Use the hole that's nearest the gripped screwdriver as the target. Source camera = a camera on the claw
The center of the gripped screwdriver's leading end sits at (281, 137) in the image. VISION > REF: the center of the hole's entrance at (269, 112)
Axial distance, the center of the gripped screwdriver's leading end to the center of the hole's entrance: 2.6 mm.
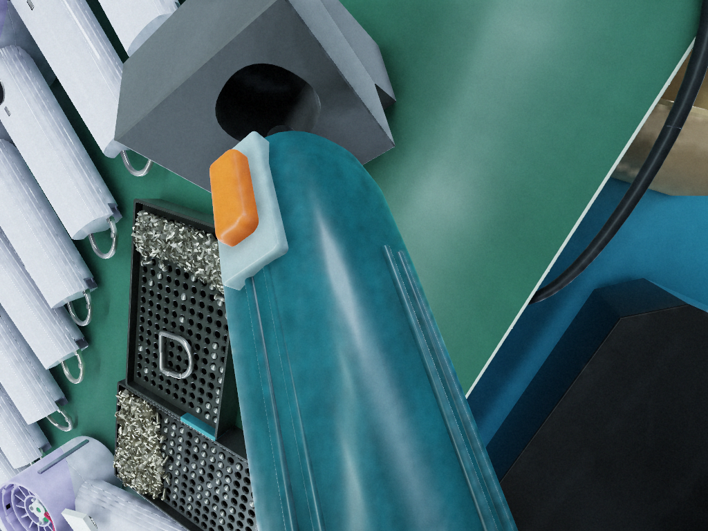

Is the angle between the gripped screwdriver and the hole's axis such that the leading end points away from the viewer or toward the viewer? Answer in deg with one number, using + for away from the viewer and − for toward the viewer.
6
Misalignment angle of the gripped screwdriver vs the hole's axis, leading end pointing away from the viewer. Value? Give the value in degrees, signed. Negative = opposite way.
6
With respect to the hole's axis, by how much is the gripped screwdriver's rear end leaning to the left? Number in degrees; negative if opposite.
-4
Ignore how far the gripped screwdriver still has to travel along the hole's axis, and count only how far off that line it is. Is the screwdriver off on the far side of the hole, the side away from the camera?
Yes
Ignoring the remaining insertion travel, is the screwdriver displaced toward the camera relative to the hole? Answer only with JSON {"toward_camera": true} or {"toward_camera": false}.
{"toward_camera": false}
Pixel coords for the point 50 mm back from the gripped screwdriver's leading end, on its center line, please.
(319, 279)
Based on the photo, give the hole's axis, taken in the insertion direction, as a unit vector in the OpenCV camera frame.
[-0.20, -0.88, 0.43]
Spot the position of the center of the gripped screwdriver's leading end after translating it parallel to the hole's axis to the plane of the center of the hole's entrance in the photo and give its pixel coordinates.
(280, 131)
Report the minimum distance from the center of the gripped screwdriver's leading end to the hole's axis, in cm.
0.73 cm
